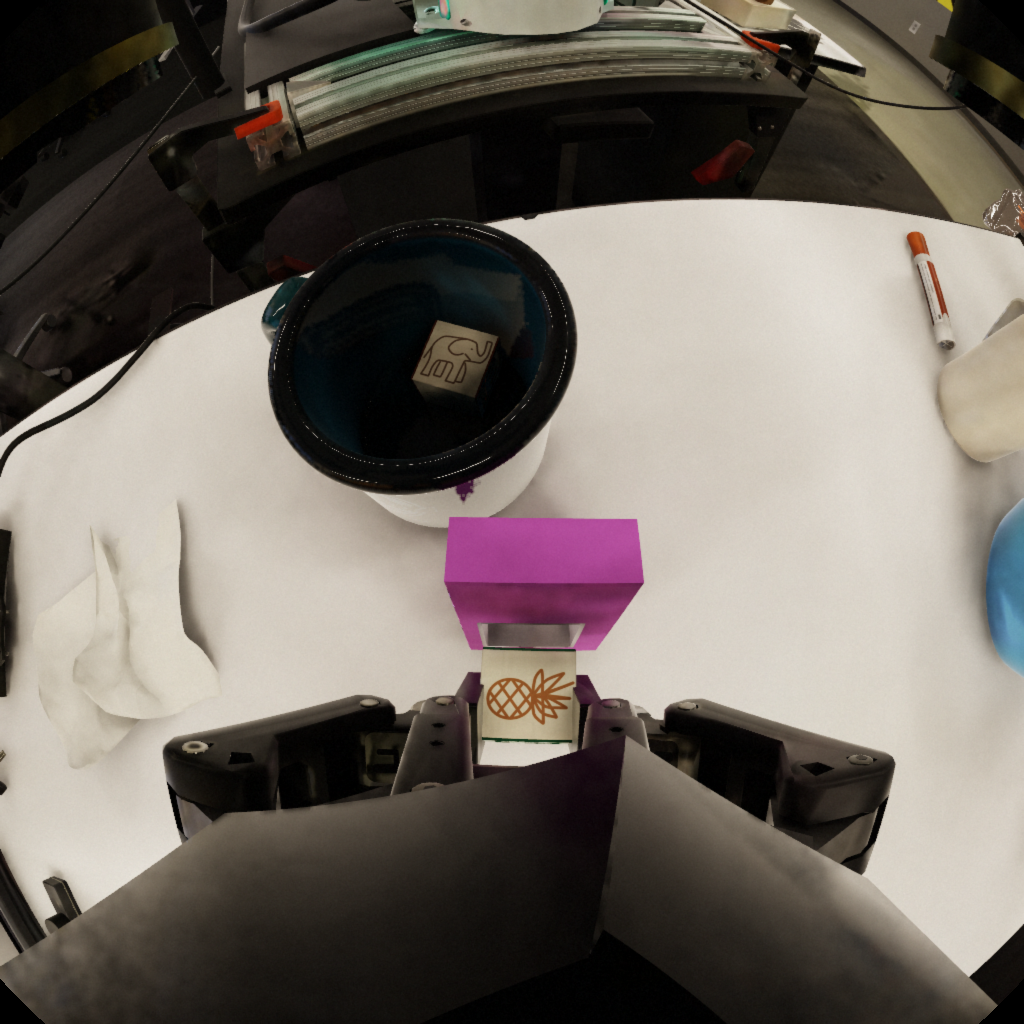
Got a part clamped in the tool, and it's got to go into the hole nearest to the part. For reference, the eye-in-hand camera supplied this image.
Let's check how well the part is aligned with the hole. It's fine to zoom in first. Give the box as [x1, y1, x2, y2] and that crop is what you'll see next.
[400, 500, 640, 740]
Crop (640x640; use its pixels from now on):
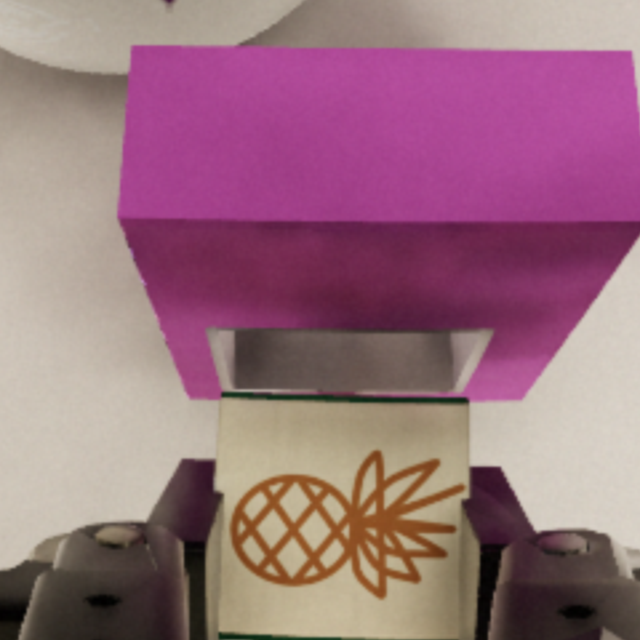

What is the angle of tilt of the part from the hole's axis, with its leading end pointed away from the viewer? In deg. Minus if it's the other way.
0

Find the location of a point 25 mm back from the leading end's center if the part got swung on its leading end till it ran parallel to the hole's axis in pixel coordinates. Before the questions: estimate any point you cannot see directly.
(344, 612)

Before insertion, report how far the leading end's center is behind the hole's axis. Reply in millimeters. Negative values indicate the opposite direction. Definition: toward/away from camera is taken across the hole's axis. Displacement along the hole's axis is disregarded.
-12.2

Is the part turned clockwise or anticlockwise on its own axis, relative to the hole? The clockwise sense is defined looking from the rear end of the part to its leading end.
anticlockwise

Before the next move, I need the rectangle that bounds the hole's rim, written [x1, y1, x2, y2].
[218, 330, 481, 390]

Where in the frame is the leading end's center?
(346, 419)

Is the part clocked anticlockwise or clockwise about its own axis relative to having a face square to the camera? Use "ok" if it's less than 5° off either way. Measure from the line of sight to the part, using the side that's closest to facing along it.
ok

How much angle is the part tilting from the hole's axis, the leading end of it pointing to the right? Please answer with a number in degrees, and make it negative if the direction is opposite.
2

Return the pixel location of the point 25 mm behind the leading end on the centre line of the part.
(339, 612)

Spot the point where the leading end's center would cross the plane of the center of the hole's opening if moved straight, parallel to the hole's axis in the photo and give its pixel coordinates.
(346, 341)

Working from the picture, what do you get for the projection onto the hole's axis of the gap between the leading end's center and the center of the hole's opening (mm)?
10.4 mm

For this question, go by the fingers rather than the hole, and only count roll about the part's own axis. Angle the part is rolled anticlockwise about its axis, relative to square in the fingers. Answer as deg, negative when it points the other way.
1

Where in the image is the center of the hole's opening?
(346, 364)

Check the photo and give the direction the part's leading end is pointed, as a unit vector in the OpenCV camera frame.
[0.04, -0.88, 0.48]

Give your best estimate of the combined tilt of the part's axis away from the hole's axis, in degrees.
2°
